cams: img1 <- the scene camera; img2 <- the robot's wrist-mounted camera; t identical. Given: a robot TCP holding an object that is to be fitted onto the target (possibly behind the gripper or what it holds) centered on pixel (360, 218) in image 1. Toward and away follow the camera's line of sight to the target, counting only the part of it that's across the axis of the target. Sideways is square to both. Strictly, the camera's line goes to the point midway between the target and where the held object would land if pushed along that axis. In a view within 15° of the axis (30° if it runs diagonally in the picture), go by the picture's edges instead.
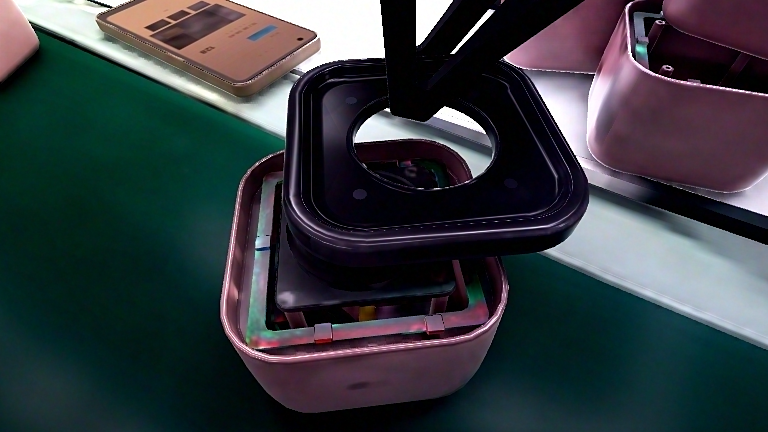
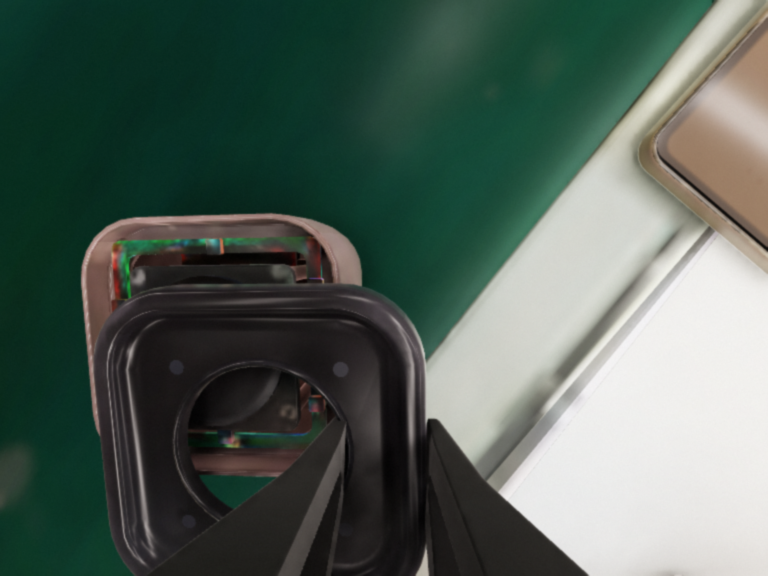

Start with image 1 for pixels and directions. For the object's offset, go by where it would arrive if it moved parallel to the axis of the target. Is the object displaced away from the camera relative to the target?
Yes
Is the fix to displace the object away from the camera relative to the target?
No
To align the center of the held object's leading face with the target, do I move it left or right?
left
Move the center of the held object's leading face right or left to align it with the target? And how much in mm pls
left, 20.3 mm
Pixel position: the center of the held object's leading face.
(422, 148)
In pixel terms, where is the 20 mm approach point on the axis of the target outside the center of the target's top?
(355, 173)
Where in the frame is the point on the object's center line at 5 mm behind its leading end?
(423, 137)
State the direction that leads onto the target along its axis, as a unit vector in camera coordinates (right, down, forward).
[0.01, 0.63, 0.77]
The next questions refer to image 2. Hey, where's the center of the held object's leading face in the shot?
(267, 440)
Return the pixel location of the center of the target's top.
(205, 353)
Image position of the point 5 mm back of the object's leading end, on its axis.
(260, 449)
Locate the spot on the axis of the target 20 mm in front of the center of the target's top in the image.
(163, 373)
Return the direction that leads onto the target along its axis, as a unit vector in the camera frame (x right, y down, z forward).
[0.08, -0.09, 0.99]
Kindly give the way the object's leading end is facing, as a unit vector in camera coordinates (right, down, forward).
[0.09, -0.11, 0.99]
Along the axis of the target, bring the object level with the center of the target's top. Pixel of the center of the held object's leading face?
(277, 427)
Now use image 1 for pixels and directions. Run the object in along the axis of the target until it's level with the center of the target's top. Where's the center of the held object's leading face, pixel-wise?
(421, 165)
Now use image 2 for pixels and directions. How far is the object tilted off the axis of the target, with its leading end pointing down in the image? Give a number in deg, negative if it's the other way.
-1
